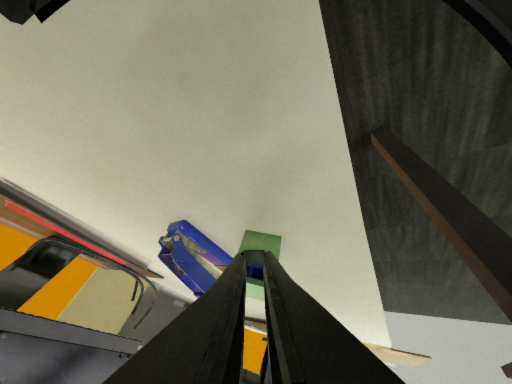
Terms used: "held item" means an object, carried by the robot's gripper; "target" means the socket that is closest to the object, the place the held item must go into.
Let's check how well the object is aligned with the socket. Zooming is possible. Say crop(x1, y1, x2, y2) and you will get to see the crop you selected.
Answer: crop(200, 210, 300, 310)
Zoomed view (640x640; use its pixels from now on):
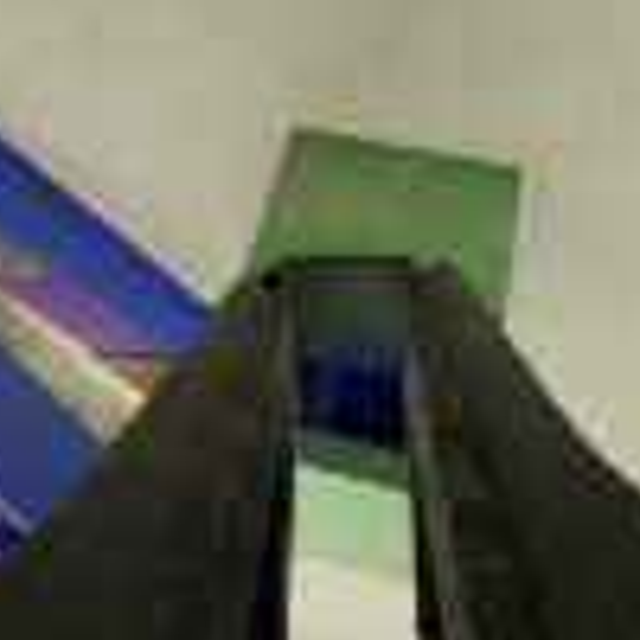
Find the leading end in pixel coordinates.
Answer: (352, 380)
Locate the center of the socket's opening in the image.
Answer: (378, 399)
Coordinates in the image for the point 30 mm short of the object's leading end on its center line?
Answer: (347, 300)
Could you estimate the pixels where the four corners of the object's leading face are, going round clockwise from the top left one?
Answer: (301, 355), (405, 355), (406, 407), (299, 407)
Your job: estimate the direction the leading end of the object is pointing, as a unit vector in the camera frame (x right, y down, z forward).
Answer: [0.01, 0.64, 0.77]
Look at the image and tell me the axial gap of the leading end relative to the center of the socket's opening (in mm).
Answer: 6.7 mm
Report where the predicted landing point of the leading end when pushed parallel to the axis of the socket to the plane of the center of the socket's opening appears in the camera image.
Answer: (355, 402)
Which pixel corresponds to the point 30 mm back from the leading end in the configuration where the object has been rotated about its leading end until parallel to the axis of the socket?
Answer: (340, 256)
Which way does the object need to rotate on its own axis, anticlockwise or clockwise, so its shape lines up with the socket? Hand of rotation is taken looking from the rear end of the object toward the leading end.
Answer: Clockwise
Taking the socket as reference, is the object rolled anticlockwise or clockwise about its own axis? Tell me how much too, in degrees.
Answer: Anticlockwise, 13°
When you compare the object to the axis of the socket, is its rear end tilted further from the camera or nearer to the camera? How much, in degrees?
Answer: Nearer, 8°
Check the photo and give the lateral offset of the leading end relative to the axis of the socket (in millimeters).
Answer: 2.8 mm
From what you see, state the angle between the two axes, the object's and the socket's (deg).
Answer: 8°
